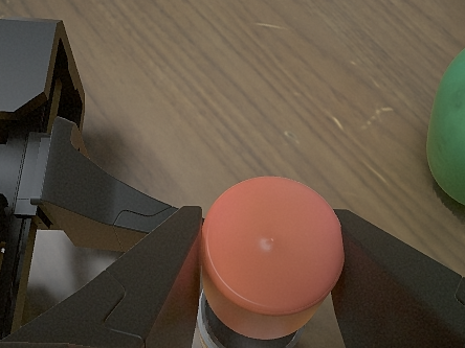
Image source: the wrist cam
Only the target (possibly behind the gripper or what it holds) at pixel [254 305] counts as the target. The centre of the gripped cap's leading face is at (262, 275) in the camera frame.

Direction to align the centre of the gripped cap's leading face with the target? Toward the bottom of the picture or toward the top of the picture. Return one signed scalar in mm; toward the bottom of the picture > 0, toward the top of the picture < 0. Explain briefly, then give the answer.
Leading end at (262, 275), target at (254, 305)
Gap along the axis ≈ 4.3 mm
Pushed straight on, it lands at (260, 278)
Its miss has a component of 26.3 px toward the top of the picture
Scale that way ≈ 4.44 px/mm
Offset = 26.3 / 4.44 = 5.9 mm
Final answer: 5.9
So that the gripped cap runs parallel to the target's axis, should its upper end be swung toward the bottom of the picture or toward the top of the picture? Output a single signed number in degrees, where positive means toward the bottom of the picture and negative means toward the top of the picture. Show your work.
Leading end at (262, 275)
20 mm back along its center line: (271, 247)
If it were straight, that would be at (273, 257)
The difference has a component of 10.3 px toward the top of the picture
At about 5.22 px/mm, that's 10.3 / 5.22 = 2.0 mm
Its upper end leans asin(2.0 / 20) = 6° that way, so its leading end points toward the bottom of the picture
Final answer: 6
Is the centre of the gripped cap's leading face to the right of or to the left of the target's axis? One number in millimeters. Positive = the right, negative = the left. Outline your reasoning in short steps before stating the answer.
Leading end at (262, 275), target at (254, 305)
Gap along the axis ≈ 4.3 mm
Pushed straight on, it lands at (260, 278)
Its miss has a component of 7.0 px to the right
Scale that way ≈ 4.31 px/mm
Offset = 7.0 / 4.31 = 1.6 mm
Final answer: 1.6
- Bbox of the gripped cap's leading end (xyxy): [202, 218, 323, 339]
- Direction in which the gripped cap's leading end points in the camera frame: [-0.01, 0.49, 0.87]
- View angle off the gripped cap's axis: 16°
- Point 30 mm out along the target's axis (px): (269, 284)
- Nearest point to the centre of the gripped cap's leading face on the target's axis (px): (256, 302)
